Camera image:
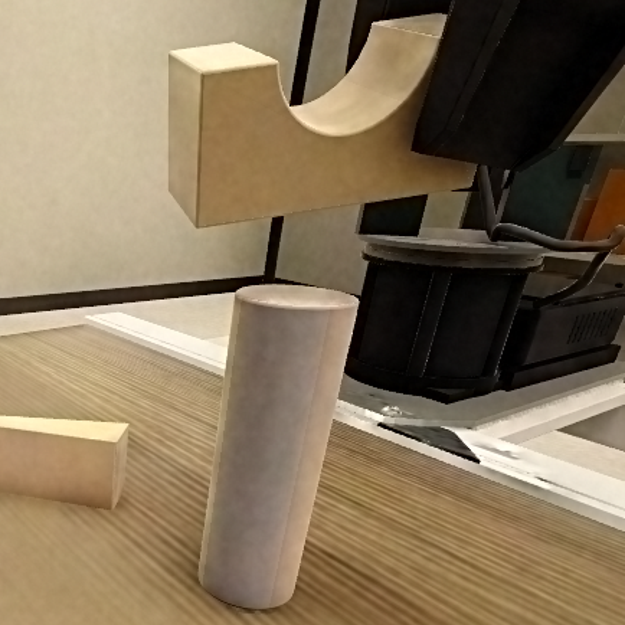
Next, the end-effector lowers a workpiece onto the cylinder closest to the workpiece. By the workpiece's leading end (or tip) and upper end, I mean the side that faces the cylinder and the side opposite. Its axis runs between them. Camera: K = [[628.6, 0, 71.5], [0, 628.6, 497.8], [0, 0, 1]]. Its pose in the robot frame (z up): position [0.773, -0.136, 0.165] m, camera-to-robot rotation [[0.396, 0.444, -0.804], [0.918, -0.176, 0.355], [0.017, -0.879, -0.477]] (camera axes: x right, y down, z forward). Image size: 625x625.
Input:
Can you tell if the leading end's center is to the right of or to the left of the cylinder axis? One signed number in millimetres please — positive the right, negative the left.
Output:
-1
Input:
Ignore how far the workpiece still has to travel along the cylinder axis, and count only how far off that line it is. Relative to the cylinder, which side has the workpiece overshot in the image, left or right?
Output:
Left
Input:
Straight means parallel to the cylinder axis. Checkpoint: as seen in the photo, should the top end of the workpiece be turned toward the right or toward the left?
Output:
right
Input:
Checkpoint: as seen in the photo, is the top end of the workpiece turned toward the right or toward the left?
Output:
left
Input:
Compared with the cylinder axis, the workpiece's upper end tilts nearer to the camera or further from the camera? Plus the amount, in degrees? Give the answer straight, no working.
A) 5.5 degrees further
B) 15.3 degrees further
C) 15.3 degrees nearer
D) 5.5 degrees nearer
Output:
C
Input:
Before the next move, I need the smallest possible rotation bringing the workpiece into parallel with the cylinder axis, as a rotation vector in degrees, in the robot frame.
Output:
[-12, -10, 0]
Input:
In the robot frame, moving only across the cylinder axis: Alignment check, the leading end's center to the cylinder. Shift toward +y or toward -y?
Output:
-y
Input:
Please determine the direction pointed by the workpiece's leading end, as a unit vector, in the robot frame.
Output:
[-0.17, 0.21, -0.96]
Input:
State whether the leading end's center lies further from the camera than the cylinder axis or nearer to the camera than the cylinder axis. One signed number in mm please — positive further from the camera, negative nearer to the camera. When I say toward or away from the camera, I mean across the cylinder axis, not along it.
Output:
+3
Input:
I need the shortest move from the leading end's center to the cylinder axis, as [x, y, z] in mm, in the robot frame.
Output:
[2.7, -0.8, 0.0]
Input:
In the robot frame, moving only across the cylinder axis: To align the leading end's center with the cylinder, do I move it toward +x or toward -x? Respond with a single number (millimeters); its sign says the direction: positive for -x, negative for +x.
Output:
-3
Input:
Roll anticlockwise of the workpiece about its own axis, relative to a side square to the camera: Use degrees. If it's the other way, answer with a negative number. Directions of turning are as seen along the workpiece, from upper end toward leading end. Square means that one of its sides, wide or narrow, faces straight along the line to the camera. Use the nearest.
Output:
+23.8
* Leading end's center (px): (309, 189)
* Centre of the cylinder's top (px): (296, 293)
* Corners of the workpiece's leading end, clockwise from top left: (167, 190), (407, 154), (472, 187), (196, 229)
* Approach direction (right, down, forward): [-0.02, 0.88, 0.48]
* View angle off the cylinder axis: 80.4 degrees
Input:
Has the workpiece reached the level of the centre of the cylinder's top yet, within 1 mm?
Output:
No
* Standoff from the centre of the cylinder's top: 23 mm
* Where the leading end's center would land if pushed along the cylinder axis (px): (291, 291)
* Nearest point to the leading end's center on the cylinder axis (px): (314, 189)
